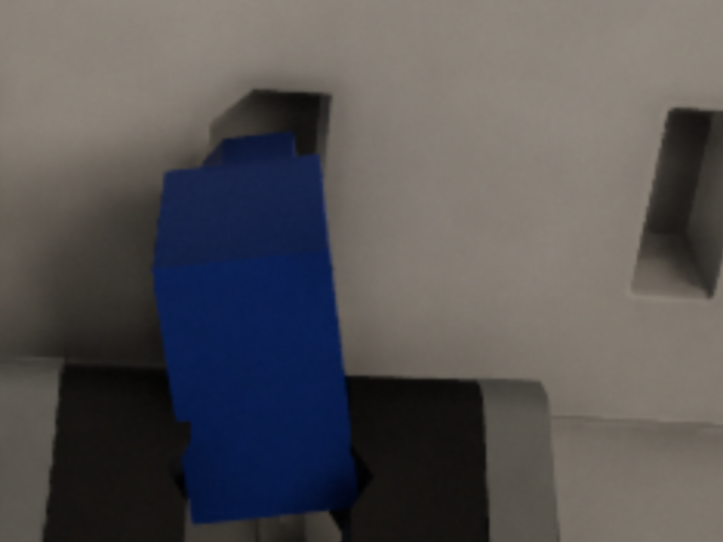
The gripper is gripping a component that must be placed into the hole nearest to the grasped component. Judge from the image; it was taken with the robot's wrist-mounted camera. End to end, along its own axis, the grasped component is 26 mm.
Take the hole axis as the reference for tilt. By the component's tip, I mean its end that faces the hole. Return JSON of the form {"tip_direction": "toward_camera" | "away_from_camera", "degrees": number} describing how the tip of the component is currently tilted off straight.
{"tip_direction": "away_from_camera", "degrees": 8}

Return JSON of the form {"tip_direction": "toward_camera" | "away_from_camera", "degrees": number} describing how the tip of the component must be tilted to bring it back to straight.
{"tip_direction": "toward_camera", "degrees": 8}

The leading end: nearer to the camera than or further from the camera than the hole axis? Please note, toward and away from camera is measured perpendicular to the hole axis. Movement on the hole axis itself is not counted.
further

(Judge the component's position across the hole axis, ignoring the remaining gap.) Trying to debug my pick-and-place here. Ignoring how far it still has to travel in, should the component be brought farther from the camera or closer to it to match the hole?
Closer

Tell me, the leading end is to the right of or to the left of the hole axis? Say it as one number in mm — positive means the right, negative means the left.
0
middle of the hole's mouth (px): (263, 185)
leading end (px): (257, 223)
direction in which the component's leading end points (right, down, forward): [-0.01, -0.33, 0.94]
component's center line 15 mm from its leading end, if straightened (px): (255, 333)
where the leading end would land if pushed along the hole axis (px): (257, 206)
